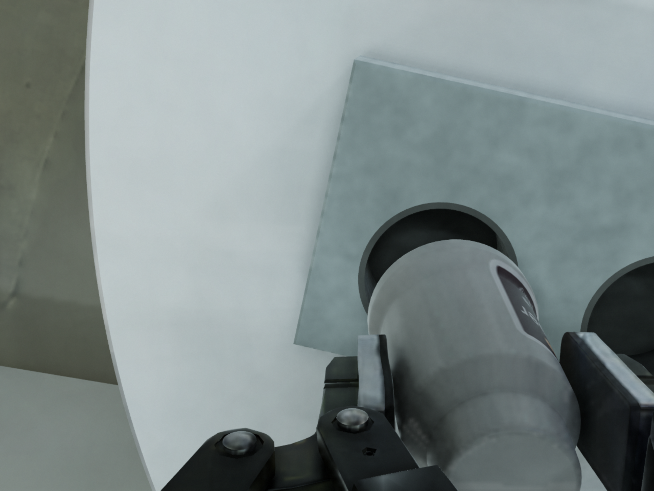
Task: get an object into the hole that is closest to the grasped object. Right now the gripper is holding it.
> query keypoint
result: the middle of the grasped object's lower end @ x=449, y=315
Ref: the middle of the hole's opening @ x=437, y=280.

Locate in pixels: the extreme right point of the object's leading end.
x=531, y=297
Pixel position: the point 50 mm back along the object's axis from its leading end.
x=484, y=421
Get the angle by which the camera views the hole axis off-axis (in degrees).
20°
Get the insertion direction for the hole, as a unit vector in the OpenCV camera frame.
[0.08, -0.28, 0.95]
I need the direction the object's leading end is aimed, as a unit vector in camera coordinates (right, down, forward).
[0.02, -0.36, 0.93]
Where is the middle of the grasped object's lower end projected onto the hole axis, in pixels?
x=444, y=316
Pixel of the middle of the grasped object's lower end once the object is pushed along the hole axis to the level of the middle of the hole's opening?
x=441, y=279
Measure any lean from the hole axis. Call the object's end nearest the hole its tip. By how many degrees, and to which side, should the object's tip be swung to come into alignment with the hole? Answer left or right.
3 degrees, right
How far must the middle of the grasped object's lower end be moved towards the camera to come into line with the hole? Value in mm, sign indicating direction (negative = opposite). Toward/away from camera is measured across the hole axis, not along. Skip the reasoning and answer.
0.0
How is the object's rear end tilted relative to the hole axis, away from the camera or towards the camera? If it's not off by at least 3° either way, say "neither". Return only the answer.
away
